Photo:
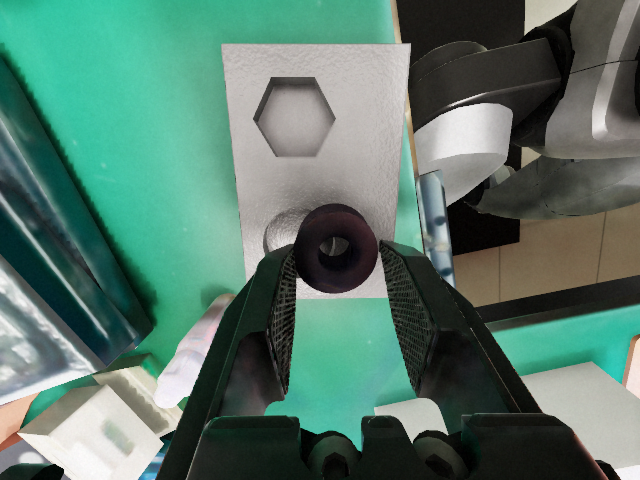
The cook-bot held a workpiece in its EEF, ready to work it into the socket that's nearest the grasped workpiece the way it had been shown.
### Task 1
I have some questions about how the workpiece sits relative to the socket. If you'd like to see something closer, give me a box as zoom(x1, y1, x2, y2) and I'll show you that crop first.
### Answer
zoom(200, 60, 460, 320)
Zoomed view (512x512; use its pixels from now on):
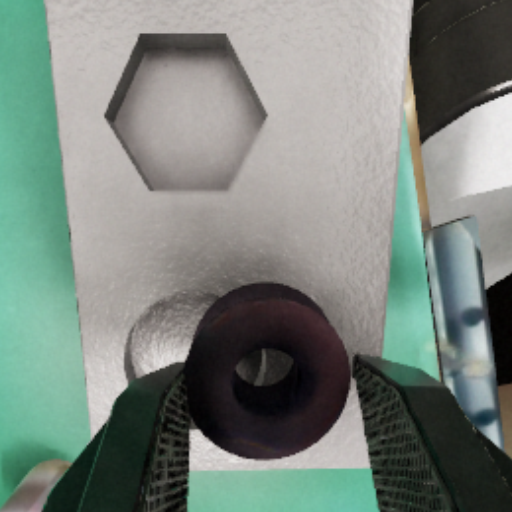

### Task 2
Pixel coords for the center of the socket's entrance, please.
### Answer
(194,364)

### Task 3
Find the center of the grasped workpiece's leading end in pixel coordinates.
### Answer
(263,356)

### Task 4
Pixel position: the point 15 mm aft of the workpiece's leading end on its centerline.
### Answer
(269,381)

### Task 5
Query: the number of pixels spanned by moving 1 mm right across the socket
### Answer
3.9

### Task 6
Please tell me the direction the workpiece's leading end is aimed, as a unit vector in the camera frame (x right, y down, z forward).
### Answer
[-0.02, -0.32, 0.95]

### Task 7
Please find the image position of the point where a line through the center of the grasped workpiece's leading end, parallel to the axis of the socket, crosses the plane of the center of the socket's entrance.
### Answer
(259,341)

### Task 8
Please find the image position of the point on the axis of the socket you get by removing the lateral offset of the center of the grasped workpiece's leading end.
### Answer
(191,381)

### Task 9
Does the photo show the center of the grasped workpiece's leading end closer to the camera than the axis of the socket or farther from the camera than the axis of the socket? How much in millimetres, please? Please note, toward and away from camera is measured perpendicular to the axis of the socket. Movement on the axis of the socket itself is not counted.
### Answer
Closer, 5.8 mm

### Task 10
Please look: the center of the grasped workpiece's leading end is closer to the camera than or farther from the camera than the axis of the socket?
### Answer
Closer
